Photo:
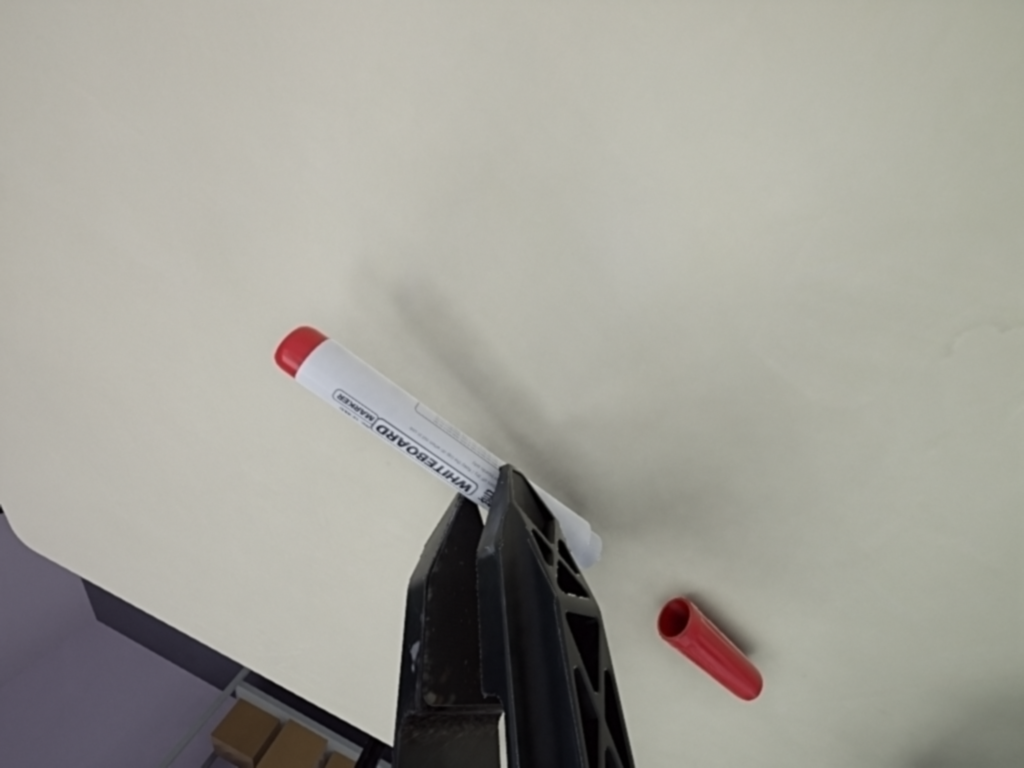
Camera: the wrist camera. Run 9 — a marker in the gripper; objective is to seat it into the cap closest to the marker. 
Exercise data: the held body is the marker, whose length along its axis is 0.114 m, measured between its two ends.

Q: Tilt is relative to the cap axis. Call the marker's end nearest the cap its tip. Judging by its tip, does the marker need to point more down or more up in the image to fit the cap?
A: down

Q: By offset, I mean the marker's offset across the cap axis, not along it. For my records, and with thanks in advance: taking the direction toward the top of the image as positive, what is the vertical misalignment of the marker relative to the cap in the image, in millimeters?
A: -1.5 mm

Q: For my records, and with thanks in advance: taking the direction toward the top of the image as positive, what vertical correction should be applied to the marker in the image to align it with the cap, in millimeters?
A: +1.5 mm

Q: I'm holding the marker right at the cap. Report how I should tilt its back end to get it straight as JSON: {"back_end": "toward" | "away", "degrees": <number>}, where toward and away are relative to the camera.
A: {"back_end": "away", "degrees": 8}

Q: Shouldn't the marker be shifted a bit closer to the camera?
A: No

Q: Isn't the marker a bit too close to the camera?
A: Yes
